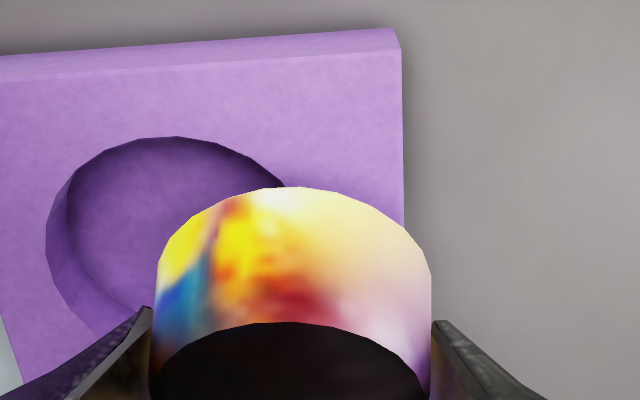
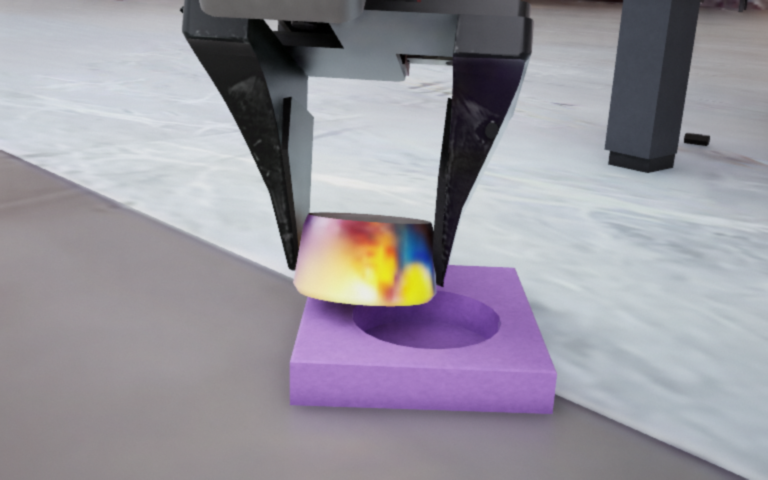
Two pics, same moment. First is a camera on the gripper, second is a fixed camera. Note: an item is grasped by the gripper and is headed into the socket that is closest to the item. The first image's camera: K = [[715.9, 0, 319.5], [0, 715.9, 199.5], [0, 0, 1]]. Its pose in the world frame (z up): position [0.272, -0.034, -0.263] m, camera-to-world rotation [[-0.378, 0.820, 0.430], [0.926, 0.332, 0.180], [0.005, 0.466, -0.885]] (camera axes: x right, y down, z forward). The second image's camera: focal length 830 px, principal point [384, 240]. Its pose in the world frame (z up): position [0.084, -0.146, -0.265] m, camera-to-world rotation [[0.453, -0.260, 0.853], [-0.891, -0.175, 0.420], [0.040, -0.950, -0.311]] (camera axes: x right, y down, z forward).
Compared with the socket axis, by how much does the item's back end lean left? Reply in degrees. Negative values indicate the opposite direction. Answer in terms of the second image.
-1.5
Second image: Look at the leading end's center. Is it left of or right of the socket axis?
Left
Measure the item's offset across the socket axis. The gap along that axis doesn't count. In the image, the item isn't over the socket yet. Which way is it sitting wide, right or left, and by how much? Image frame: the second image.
Left, 24.6 mm
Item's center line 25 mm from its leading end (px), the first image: [289, 384]
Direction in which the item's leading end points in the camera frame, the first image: [0.01, -0.66, 0.75]
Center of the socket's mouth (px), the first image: [181, 260]
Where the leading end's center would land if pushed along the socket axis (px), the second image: [363, 311]
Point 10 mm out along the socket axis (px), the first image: [173, 287]
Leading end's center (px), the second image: [364, 294]
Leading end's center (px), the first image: [294, 282]
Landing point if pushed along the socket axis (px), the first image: [295, 263]
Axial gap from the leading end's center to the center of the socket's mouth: 7.4 mm
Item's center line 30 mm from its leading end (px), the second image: [369, 217]
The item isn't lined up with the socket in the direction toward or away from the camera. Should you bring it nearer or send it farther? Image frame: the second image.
Nearer
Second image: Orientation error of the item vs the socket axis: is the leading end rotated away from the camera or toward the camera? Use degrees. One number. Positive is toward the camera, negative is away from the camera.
+13.1
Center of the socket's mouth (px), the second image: [426, 316]
